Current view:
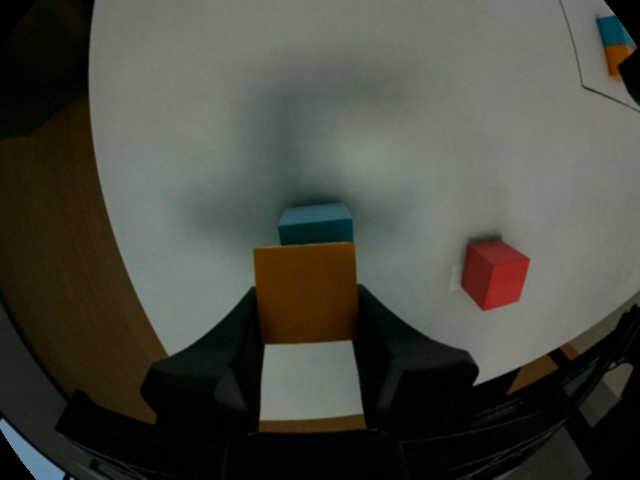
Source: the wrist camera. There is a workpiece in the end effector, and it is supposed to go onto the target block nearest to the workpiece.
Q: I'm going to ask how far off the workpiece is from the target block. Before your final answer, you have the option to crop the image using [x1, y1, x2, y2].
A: [150, 150, 390, 390]
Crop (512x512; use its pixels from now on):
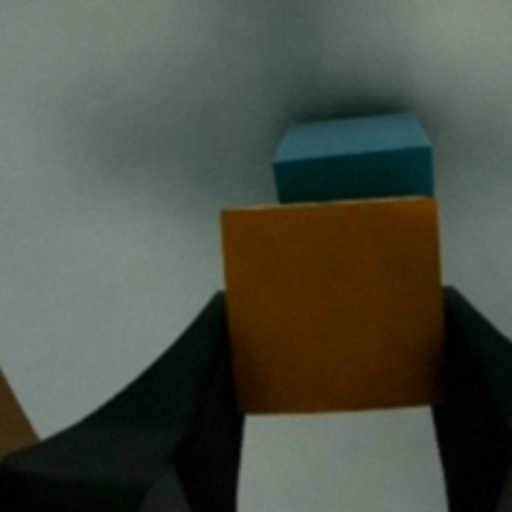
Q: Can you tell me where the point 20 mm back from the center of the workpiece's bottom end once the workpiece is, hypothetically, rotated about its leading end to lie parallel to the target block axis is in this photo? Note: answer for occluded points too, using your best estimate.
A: [336, 324]
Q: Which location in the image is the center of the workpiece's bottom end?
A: [337, 279]
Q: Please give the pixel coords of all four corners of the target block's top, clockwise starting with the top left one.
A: [270, 162], [432, 144], [440, 285], [294, 300]
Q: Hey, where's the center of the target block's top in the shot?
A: [359, 227]
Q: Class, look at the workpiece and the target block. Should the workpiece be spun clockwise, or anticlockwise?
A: anticlockwise
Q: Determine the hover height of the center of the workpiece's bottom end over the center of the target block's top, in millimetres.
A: 8.8
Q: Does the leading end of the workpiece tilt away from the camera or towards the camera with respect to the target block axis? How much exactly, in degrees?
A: 21° away
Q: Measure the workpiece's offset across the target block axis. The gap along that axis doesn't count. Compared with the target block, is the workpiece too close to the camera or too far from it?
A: Too far
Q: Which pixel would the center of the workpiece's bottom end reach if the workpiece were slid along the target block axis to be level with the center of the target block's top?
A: [338, 263]
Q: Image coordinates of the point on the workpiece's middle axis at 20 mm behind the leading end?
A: [336, 293]
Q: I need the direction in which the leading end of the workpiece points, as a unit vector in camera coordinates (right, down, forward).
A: [-0.03, 0.01, 1.00]
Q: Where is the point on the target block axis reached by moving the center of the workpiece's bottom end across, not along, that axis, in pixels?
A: [360, 242]
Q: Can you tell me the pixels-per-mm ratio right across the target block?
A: 3.8
